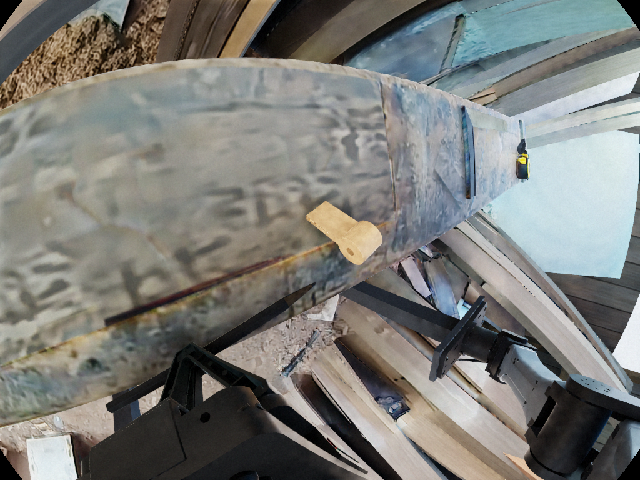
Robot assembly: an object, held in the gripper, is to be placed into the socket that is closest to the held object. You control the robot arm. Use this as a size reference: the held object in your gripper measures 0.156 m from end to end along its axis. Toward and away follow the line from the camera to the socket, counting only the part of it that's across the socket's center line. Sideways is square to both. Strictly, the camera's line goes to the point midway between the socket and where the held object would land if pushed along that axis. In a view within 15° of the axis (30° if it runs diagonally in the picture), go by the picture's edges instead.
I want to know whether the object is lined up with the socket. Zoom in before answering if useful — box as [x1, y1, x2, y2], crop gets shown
[270, 200, 380, 310]
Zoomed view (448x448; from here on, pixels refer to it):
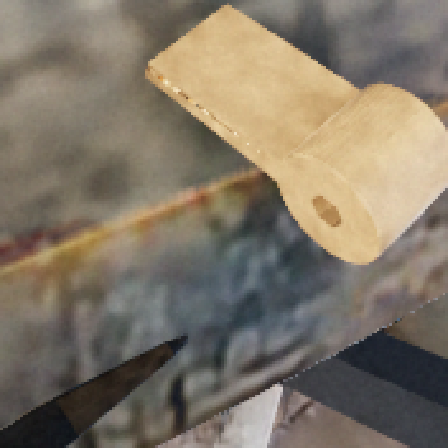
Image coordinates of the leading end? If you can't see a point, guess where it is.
(187, 336)
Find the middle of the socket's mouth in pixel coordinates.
(327, 211)
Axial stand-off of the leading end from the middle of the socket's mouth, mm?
29.1 mm
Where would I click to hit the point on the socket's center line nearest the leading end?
(188, 339)
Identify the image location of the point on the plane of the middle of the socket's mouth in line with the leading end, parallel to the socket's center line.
(326, 209)
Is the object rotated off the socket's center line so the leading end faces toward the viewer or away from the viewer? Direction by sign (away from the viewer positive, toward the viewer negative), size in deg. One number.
-6
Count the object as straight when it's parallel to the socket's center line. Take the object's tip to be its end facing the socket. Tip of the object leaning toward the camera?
Yes
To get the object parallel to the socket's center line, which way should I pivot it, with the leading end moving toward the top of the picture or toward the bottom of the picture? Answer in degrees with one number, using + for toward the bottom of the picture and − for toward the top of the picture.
-8
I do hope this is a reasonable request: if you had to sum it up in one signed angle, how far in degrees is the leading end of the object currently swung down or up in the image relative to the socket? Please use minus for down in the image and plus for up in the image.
-8°
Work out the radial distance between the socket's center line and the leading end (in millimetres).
0.5 mm
